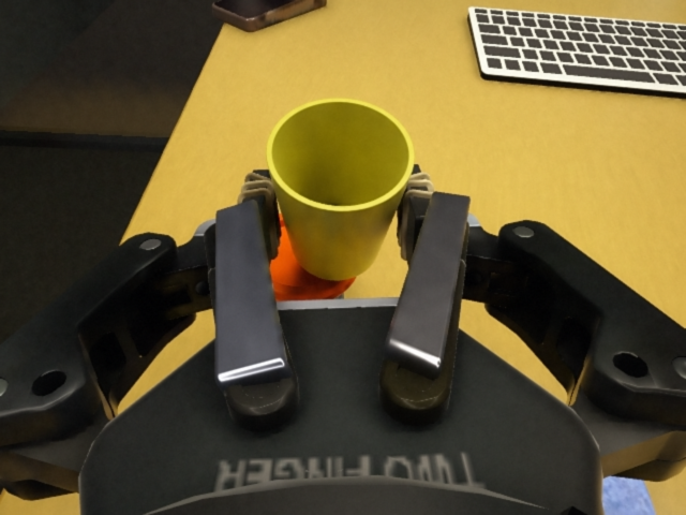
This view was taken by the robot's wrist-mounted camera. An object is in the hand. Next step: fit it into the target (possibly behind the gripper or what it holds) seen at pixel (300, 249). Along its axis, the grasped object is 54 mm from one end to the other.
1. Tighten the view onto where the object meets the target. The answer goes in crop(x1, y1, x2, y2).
crop(190, 40, 510, 360)
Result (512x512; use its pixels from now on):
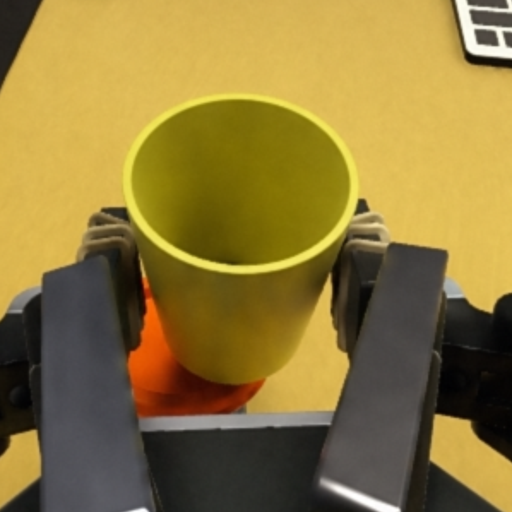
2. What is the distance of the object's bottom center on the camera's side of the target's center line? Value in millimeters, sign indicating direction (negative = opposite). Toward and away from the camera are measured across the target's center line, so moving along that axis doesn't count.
2.7
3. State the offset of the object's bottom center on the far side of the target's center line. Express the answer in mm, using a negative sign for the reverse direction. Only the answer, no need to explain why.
-2.7
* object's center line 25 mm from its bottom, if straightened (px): [237, 246]
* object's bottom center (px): [233, 322]
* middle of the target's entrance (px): [176, 334]
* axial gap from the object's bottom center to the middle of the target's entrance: 7.8 mm
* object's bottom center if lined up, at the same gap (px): [176, 313]
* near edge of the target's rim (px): [173, 393]
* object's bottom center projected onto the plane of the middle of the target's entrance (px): [232, 342]
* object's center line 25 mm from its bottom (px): [236, 264]
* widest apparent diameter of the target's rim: 149 px
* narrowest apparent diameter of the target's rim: 107 px
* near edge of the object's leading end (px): [233, 386]
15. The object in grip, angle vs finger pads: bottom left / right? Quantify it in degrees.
3.4° left
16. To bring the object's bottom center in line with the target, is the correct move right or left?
left
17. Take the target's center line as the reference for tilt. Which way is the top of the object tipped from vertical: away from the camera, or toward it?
toward
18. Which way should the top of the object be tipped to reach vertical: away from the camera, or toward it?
away
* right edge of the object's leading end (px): [304, 322]
